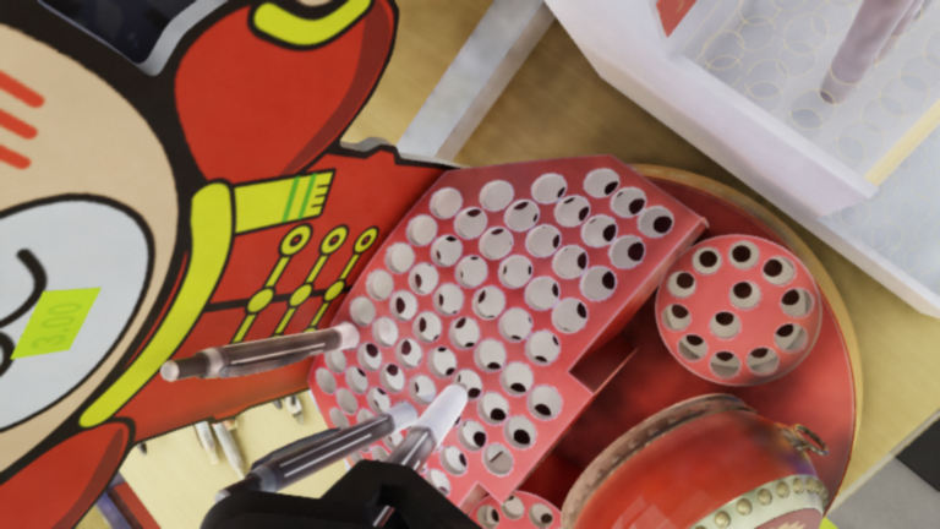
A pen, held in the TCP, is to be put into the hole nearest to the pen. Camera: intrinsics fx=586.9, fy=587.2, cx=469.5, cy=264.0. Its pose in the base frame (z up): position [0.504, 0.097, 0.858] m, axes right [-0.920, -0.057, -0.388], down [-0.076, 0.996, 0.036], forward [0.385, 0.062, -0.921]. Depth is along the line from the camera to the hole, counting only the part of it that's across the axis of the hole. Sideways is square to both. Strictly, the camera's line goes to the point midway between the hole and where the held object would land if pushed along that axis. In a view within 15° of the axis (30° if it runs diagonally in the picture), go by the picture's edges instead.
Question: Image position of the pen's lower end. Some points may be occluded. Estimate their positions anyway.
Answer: [462, 386]

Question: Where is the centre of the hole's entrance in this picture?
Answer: [467, 384]

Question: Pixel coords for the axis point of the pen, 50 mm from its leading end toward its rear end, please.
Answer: [428, 432]

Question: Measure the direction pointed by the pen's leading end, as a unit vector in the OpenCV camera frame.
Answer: [0.22, -0.10, 0.97]

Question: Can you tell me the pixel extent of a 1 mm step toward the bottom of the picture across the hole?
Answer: 2.4

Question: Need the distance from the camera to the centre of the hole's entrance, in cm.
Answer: 25.2 cm

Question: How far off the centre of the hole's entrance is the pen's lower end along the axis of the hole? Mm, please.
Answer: 4.4 mm

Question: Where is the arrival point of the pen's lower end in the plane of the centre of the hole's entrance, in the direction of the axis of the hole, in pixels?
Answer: [467, 384]

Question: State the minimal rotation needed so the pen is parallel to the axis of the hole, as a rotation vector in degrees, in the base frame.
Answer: [3, 10, 0]

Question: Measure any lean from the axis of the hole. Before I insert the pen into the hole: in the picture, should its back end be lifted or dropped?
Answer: Lifted

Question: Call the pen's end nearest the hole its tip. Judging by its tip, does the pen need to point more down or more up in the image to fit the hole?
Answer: down

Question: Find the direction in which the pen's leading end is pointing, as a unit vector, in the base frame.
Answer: [0.18, -0.05, -0.98]

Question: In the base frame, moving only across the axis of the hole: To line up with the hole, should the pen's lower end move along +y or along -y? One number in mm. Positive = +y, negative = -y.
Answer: 0.2

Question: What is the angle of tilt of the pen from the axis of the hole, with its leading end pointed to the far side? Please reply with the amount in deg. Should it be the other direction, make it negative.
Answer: 7

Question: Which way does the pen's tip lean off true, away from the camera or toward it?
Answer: Away
